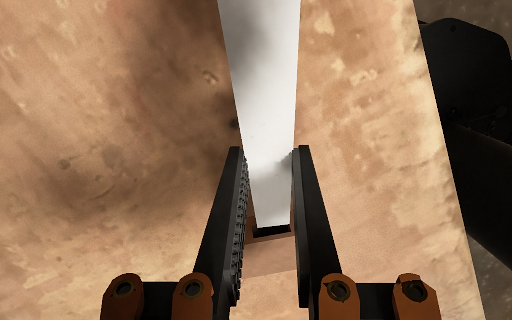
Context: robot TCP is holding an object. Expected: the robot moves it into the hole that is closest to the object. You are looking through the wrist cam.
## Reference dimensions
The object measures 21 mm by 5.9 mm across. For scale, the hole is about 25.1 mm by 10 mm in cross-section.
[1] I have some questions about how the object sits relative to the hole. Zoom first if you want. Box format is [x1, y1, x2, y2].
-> [220, 110, 370, 260]
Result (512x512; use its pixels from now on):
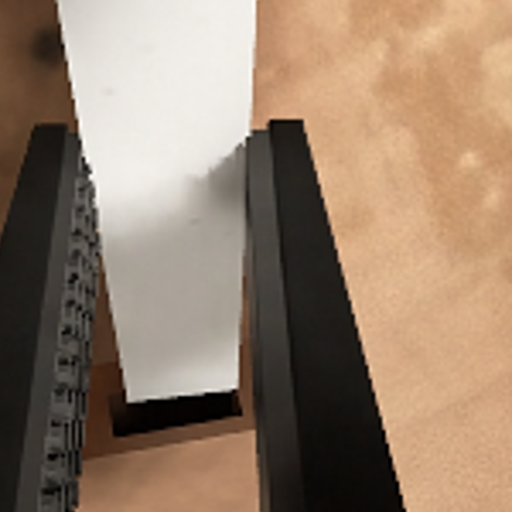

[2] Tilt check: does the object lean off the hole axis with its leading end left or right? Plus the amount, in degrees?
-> 0 degrees

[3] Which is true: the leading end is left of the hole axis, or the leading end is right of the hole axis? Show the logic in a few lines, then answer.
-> Leading end at (180, 381), hole at (174, 405)
Gap along the axis ≈ 3.9 mm
Pushed straight in, it lands at (181, 392)
Its miss has a component of 8.6 px right
Scale that way ≈ 5.16 px/mm
Offset = 8.6 / 5.16 = 1.7 mm
Answer: right

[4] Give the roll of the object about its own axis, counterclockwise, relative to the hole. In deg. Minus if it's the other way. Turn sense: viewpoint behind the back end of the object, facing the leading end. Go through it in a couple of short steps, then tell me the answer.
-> Across its leading end, its midline runs from (126, 387) to (234, 374)
Matched to the hole, that would run from (126, 390) to (234, 371)
So it's rolled about 4° clockwise
Answer: -4

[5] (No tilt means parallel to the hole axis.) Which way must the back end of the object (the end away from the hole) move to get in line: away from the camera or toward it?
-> Away from the camera

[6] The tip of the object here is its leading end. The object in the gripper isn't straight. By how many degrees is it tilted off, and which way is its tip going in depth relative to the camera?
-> 13°, tip away from the camera

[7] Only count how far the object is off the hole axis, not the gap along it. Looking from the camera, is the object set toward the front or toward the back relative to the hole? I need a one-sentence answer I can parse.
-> It is set toward the back.

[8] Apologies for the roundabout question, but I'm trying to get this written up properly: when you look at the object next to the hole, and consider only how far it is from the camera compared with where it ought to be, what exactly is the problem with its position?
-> It's too far from the camera

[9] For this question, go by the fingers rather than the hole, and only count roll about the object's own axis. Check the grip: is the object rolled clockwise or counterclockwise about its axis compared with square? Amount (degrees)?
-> counterclockwise, 7 degrees
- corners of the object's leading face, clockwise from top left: (124, 373), (232, 360), (237, 389), (128, 402)
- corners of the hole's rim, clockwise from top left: (106, 395), (232, 373), (243, 415), (113, 438)
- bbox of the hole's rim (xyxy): [106, 373, 243, 438]
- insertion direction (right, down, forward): [0.09, 0.71, 0.70]
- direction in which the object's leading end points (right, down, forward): [0.07, 0.52, 0.85]
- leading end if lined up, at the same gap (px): (173, 393)
